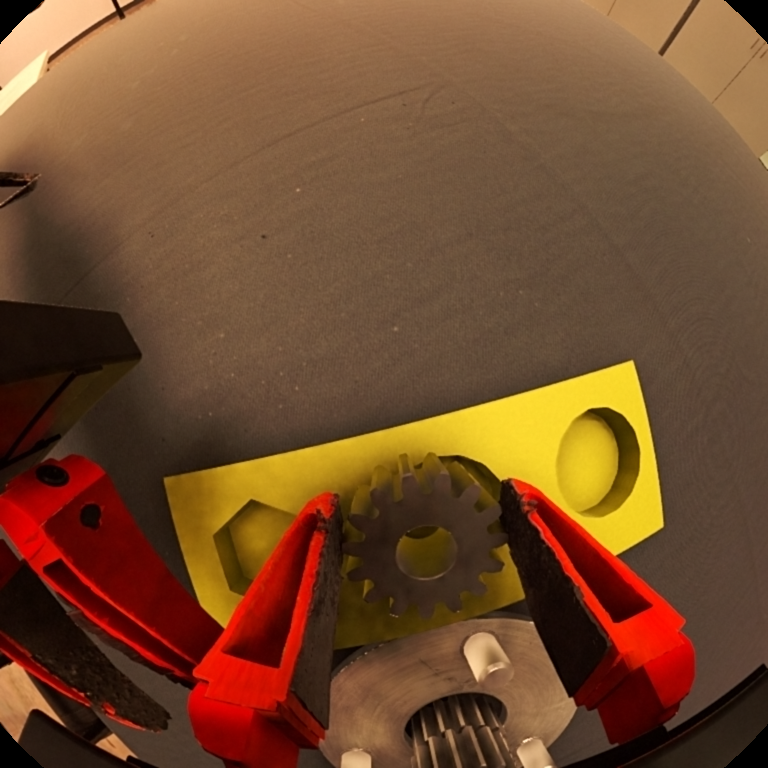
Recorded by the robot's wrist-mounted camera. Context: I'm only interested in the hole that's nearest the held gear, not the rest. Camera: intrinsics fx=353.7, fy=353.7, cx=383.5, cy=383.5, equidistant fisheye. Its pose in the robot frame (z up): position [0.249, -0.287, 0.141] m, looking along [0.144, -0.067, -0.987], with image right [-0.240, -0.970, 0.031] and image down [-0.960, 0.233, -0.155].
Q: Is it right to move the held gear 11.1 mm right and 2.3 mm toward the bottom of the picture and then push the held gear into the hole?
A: No. Swing the held gear's tail end 2° right and 8° toward the top of the picture, pivoting on its leading end. Then make that move, and push it straight in.
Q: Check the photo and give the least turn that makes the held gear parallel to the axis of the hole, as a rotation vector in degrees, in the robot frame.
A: [4, 8, 0]
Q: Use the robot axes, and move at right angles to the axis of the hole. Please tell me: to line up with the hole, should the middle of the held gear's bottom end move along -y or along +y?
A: -y
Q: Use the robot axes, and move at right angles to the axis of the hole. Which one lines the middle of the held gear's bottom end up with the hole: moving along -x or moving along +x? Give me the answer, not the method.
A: -x
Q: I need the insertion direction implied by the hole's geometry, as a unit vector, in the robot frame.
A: [0.00, 0.00, -1.00]
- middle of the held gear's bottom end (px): [418, 517]
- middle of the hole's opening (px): [449, 518]
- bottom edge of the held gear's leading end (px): [416, 574]
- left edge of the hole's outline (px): [384, 520]
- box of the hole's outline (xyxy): [384, 455, 508, 576]
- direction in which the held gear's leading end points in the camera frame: [0.01, 0.01, 1.00]
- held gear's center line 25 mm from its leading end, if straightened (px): [431, 538]
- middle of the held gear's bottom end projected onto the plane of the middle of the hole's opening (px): [416, 513]
